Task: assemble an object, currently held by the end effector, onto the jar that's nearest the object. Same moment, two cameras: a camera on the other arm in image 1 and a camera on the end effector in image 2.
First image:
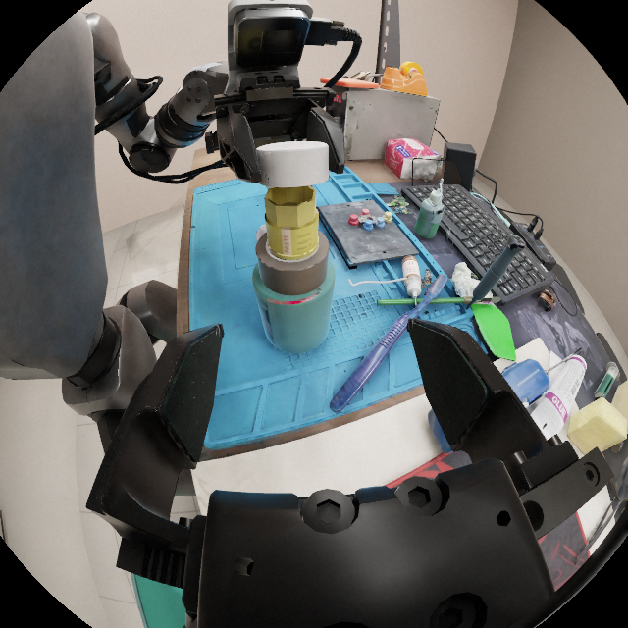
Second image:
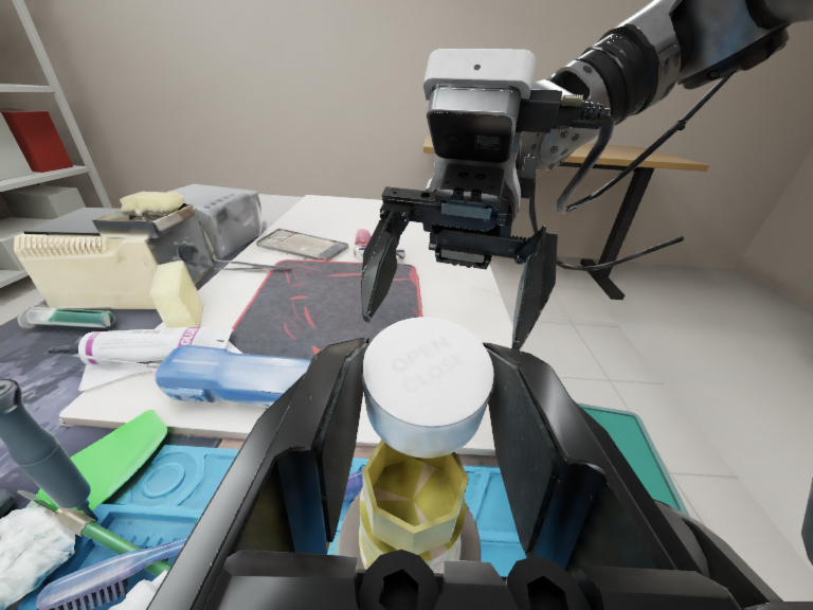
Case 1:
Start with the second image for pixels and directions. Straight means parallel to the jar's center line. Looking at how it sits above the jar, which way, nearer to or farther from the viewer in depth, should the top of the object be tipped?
Away from the viewer
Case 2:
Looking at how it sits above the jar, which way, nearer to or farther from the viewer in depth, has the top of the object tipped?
Toward the viewer
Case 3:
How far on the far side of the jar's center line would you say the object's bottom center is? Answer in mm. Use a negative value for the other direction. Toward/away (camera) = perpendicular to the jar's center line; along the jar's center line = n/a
13.8
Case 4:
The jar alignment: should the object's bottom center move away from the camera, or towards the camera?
towards
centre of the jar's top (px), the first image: (290, 193)
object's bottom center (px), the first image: (293, 178)
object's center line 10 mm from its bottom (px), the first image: (292, 159)
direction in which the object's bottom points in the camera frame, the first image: [0.02, 0.73, 0.68]
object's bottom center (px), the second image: (424, 398)
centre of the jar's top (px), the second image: (415, 473)
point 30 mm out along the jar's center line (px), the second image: (423, 402)
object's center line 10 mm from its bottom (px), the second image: (426, 379)
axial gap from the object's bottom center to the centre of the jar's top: 16.2 mm
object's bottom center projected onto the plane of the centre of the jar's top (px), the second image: (420, 432)
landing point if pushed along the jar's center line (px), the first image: (294, 205)
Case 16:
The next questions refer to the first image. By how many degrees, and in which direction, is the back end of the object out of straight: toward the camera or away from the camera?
12°, away from the camera
